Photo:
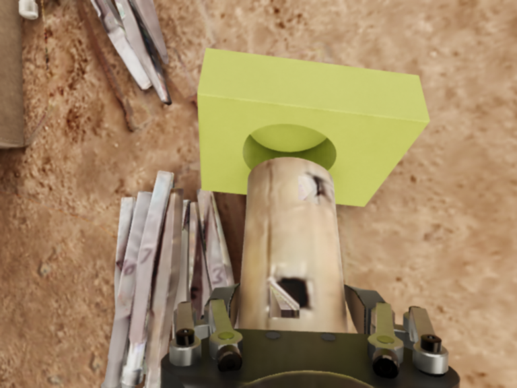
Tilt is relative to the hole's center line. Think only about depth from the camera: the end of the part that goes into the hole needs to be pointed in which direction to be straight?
Toward the camera
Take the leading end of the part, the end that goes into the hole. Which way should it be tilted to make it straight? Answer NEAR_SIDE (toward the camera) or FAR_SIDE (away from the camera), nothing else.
NEAR_SIDE
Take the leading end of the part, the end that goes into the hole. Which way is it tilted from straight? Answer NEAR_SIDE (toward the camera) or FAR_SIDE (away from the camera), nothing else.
FAR_SIDE
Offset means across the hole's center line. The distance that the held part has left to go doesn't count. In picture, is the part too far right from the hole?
Yes
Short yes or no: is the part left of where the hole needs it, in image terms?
No
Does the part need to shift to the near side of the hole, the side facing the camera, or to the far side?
near
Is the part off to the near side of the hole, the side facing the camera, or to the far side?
far
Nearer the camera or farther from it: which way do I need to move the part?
Nearer the camera.
